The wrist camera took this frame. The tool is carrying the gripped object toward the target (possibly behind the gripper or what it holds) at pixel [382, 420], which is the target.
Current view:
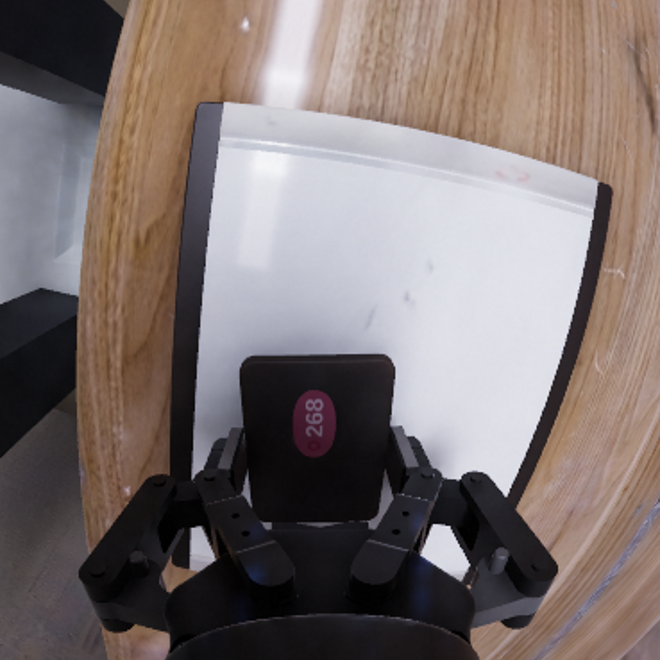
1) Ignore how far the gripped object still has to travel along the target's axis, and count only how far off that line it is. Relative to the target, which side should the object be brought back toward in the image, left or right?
Right
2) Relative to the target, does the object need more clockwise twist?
Yes.
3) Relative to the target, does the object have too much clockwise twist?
No.
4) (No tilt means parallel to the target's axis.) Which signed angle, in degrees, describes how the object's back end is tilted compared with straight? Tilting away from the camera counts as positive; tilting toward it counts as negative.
+4°
